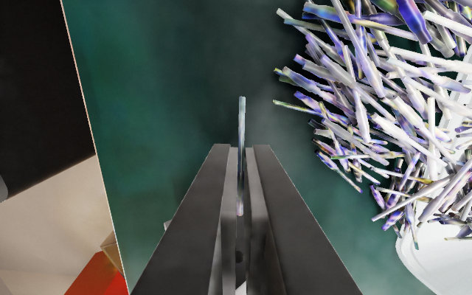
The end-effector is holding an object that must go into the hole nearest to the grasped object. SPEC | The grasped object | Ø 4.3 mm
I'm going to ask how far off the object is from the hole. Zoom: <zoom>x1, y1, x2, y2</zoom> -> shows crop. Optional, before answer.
<zoom>130, 135, 290, 295</zoom>
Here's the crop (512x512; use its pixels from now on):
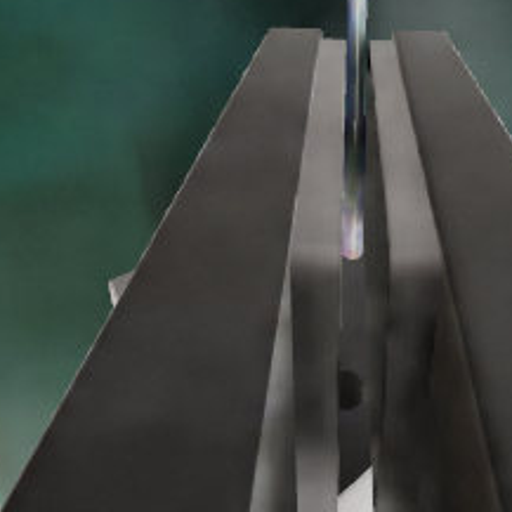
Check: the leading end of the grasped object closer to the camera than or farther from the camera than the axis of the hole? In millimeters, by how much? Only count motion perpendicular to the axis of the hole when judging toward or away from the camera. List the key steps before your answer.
Leading end at (351, 252), hole at (345, 389)
Gap along the axis ≈ 16.4 mm
Pushed straight in, it lands at (348, 333)
Its miss has a component of 55.6 px farther from the camera
Scale that way ≈ 6.52 px/mm
Offset = 55.6 / 6.52 = 8.5 mm
Final answer: 8.5 mm farther
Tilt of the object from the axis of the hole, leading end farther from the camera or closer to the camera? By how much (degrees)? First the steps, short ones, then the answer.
If it were straight, the object would be seen about 45° from end-on
It's seen about 49° from end-on
Its back end leans 49 - 45 = 4° farther from the camera, so its leading end points closer to the camera
Final answer: 4° closer
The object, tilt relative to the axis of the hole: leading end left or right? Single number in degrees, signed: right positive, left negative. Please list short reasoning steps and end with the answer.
Leading end at (351, 252)
30 mm back along its center line: (356, 54)
If it were straight, that would be at (360, 61)
The difference has a component of 4.9 px left
At about 8.16 px/mm, that's 4.9 / 8.16 = 0.6 mm
Its back end leans asin(0.6 / 30) = 1° that way, so its leading end points right
Final answer: 1
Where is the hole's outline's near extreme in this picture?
(344, 410)
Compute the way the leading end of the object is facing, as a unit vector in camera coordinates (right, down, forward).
[-0.01, 0.95, 0.31]
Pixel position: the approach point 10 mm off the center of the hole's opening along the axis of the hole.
(347, 339)
